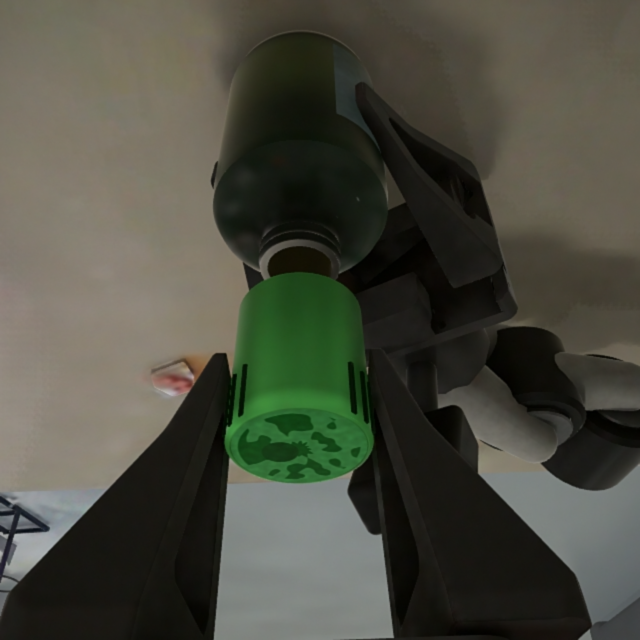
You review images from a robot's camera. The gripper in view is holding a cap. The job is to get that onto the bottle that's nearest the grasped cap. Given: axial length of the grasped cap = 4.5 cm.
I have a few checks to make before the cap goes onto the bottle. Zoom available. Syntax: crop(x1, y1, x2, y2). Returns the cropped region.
crop(100, 190, 430, 520)
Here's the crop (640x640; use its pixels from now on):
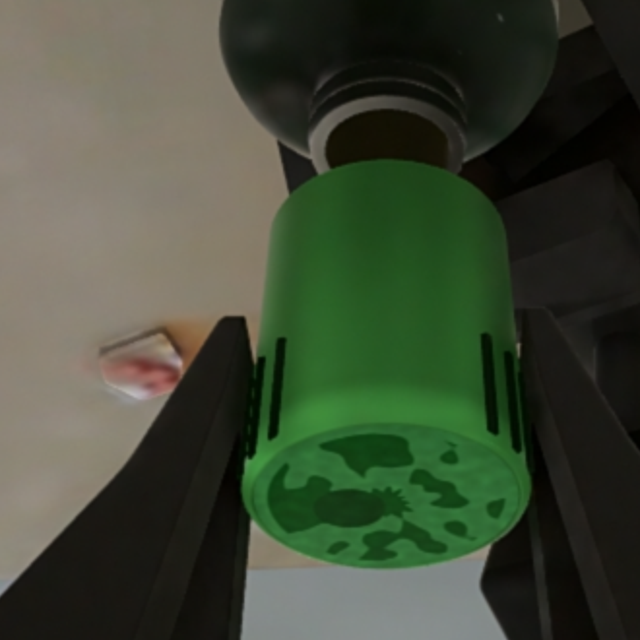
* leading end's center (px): x=387, y=247
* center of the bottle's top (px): x=387, y=157
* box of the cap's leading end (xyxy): [268, 158, 506, 323]
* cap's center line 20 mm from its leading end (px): x=387, y=347
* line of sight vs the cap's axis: 46°
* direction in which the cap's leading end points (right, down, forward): [-0.02, -0.72, 0.70]
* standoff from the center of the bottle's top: 17 mm
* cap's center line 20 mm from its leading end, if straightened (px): x=386, y=355
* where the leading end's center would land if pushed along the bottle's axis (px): x=389, y=165
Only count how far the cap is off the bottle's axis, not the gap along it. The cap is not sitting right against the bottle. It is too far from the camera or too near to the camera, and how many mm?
Too far from the camera, by 2 mm.
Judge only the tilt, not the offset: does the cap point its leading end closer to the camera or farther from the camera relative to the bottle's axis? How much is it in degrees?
5° farther
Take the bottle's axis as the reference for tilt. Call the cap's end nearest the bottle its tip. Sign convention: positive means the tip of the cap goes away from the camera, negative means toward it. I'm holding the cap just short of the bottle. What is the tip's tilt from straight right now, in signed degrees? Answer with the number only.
5
